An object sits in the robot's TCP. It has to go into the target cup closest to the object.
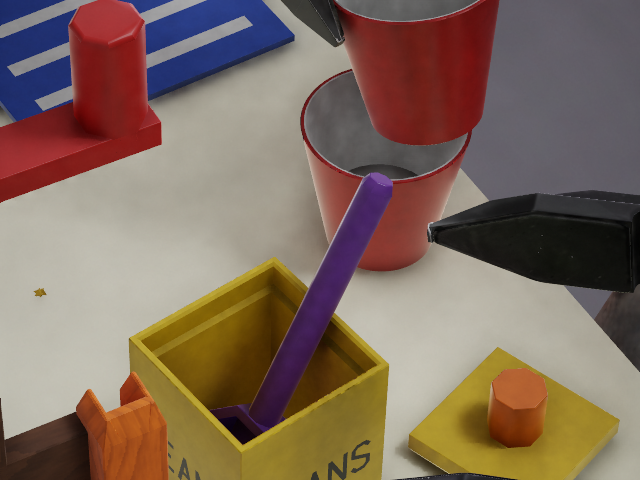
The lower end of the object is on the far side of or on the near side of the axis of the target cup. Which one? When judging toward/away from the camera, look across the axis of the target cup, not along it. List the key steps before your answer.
Bottom at [426, 113], target cup at [386, 122]
Gap along the axis ≈ 6.5 mm
Pushed straight in, it lands at [425, 128]
Its miss has a component of 3.7 px to the near side
Scale that way ≈ 2.21 px/mm
Offset = 3.7 / 2.21 = 1.7 mm
So: Near side
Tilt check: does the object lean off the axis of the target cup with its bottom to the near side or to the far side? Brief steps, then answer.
If it were straight, the object would be seen about 47° from end-on
It's seen about 56° from end-on
Its upper end leans 56 - 47 = 9° to the far side, so its bottom points to the near side
So: Near side
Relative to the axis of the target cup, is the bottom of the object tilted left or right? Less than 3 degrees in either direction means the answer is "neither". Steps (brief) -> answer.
Bottom at [426, 113]
30 mm back along its center line: [418, 32]
If it were straight, that would be at [432, 41]
The difference has a component of 14.2 px left
At about 3.31 px/mm, that's 14.2 / 3.31 = 4.3 mm
Its upper end leans asin(4.3 / 30) = 8° that way, so its bottom points right
So: Right
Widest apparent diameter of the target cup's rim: 160 px
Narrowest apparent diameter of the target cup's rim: 110 px
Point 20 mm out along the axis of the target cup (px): [389, 75]
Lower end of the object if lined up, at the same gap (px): [387, 107]
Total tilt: 12 degrees
